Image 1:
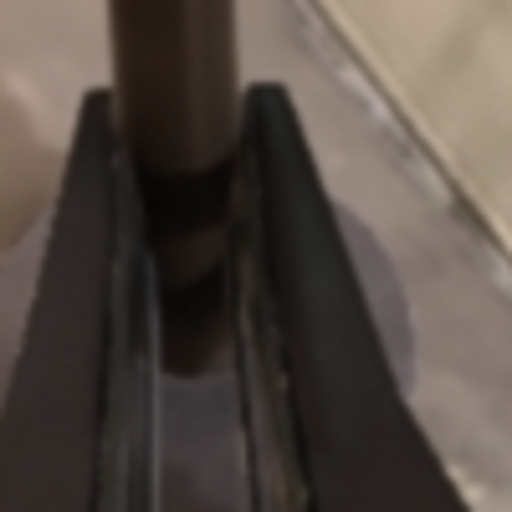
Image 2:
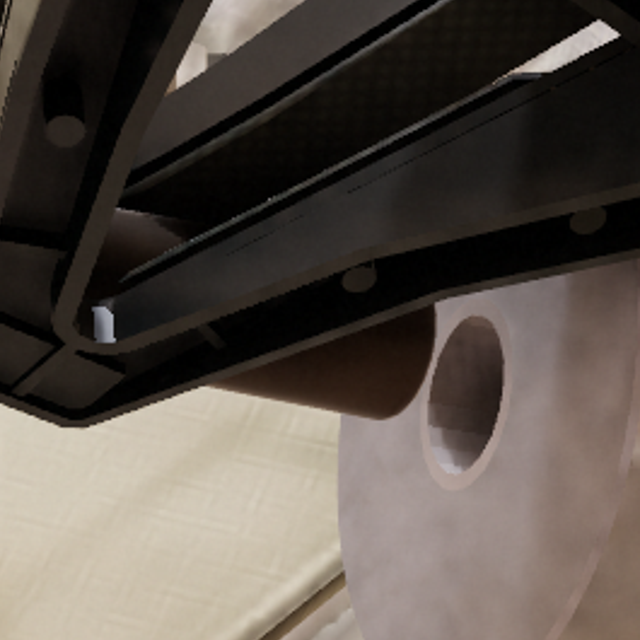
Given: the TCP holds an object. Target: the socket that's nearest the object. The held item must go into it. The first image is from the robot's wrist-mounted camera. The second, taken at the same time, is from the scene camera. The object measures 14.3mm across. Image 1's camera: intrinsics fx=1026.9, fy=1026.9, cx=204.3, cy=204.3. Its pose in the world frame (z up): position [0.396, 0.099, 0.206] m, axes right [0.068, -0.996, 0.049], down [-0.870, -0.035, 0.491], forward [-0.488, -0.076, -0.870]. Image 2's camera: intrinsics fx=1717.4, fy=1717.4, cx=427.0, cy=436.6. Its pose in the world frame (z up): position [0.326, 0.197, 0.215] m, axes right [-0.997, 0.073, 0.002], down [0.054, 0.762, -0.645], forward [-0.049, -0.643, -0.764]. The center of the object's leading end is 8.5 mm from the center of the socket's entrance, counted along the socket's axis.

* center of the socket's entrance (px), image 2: (464, 394)
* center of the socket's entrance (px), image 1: (194, 327)
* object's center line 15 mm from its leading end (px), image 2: (253, 315)
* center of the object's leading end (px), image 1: (189, 332)
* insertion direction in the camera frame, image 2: [0.89, 0.14, 0.43]
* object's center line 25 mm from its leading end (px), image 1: (183, 220)
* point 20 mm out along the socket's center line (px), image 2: (268, 360)
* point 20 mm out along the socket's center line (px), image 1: (189, 246)
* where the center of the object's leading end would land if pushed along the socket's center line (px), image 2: (490, 360)
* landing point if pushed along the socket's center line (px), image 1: (192, 363)
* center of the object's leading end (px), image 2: (407, 345)
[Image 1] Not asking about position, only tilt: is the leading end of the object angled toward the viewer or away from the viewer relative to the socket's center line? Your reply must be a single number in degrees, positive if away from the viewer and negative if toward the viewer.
1
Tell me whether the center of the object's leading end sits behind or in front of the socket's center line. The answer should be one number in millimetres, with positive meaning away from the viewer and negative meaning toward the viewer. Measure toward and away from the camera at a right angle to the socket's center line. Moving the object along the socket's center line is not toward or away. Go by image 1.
-5.3
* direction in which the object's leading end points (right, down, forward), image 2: [0.89, 0.15, 0.43]
